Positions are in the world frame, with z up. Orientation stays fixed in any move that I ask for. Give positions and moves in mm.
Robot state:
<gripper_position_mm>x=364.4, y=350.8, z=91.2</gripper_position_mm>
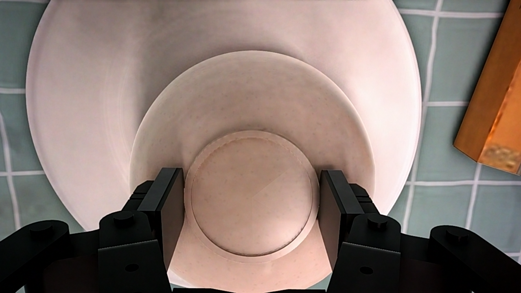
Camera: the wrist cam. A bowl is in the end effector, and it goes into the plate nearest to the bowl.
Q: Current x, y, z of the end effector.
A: x=364.4, y=350.8, z=91.2

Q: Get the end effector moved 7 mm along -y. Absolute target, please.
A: x=364.4, y=343.8, z=91.2
